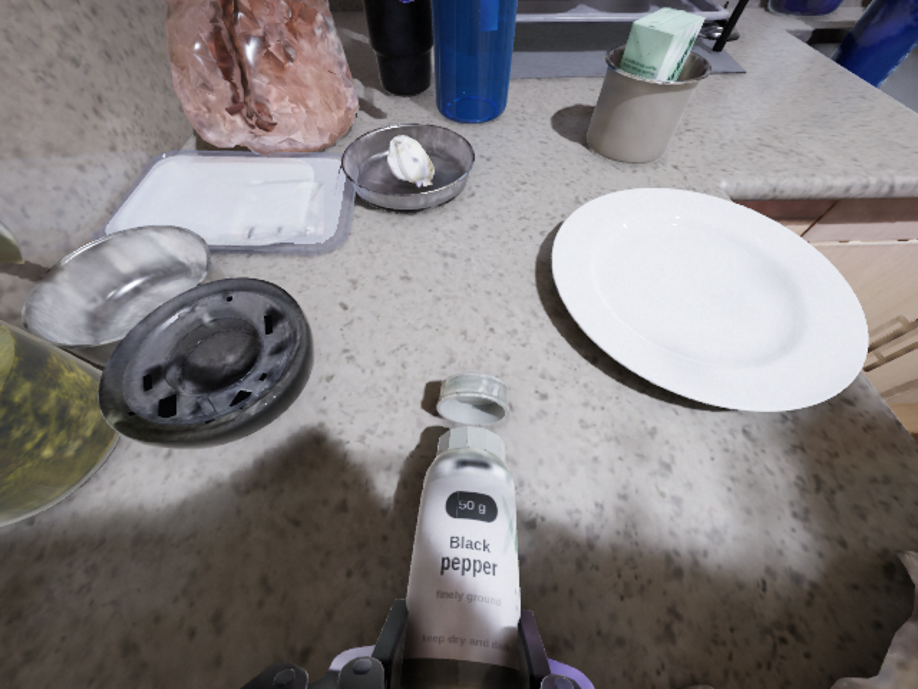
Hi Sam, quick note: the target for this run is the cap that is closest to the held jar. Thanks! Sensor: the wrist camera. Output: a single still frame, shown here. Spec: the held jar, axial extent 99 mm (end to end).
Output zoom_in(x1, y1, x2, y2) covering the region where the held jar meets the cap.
zoom_in(250, 299, 640, 689)
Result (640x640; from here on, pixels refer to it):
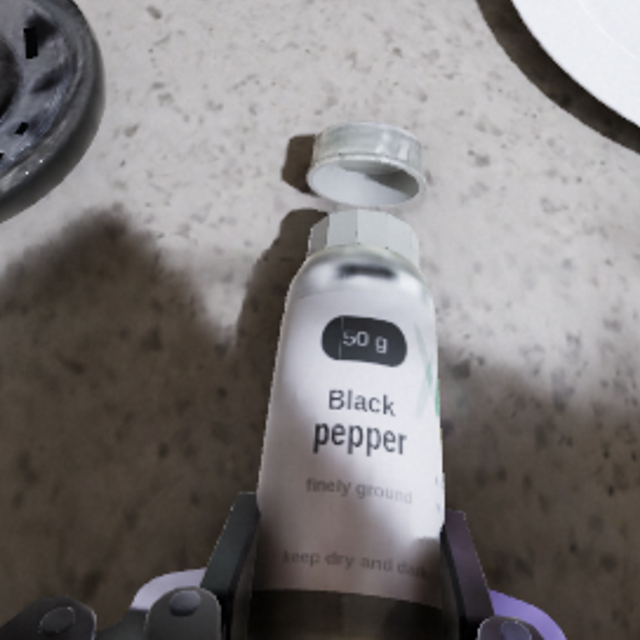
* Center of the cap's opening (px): [365, 184]
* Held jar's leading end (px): [363, 242]
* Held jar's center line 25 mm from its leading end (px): [359, 314]
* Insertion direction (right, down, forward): [0.08, -0.81, 0.58]
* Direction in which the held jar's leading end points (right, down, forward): [0.07, -0.65, 0.76]
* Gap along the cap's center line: 20.8 mm
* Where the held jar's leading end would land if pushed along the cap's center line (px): [366, 184]
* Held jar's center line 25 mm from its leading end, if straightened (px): [358, 321]
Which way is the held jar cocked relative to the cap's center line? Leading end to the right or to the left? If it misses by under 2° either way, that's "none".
none
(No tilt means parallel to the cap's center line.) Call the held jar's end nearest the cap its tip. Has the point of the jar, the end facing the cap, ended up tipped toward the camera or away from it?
Away from it
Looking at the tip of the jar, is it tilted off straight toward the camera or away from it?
Away
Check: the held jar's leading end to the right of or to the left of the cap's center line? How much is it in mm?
Right, 0.4 mm
